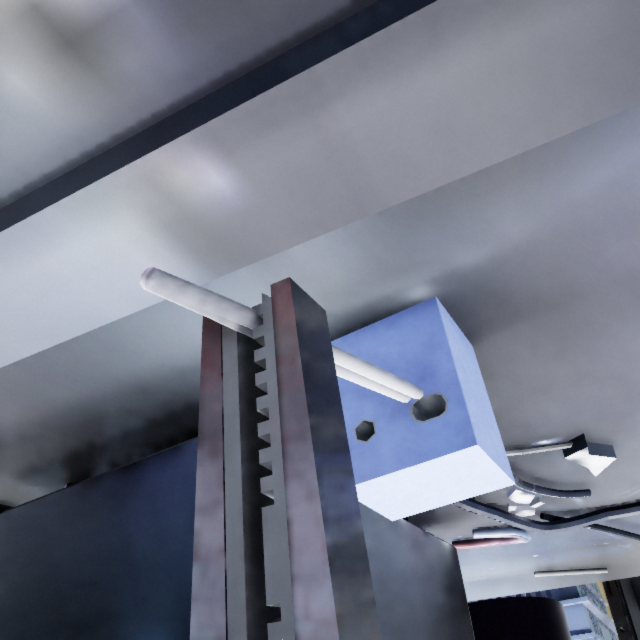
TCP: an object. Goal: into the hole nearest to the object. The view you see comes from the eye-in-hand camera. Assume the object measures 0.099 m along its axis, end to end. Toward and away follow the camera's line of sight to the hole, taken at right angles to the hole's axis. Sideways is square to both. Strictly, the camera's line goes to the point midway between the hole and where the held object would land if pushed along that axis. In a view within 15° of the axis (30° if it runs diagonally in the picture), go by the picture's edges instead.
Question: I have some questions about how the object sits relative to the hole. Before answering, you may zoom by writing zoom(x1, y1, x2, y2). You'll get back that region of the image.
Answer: zoom(340, 300, 470, 430)
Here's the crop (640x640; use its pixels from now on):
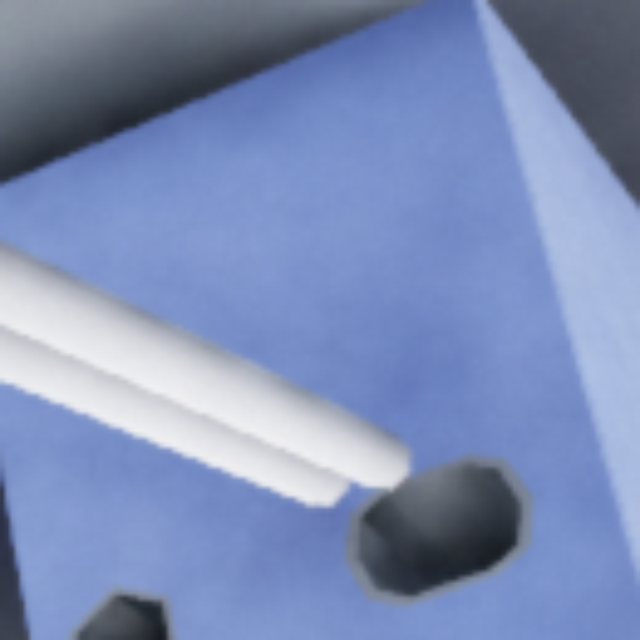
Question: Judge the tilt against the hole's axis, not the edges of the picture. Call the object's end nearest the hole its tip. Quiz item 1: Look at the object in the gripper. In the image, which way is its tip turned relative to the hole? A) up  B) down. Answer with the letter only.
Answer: A
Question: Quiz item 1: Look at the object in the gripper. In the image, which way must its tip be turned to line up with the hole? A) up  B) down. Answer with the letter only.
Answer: B
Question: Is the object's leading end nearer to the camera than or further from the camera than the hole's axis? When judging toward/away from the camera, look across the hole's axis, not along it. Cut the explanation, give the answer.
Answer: further
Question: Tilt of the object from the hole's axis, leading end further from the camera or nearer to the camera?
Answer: further
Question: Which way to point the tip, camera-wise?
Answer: Toward the camera.
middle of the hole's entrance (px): (438, 530)
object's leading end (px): (356, 470)
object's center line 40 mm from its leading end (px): (33, 327)
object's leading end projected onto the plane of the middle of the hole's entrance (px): (412, 525)
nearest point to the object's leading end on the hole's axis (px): (383, 475)
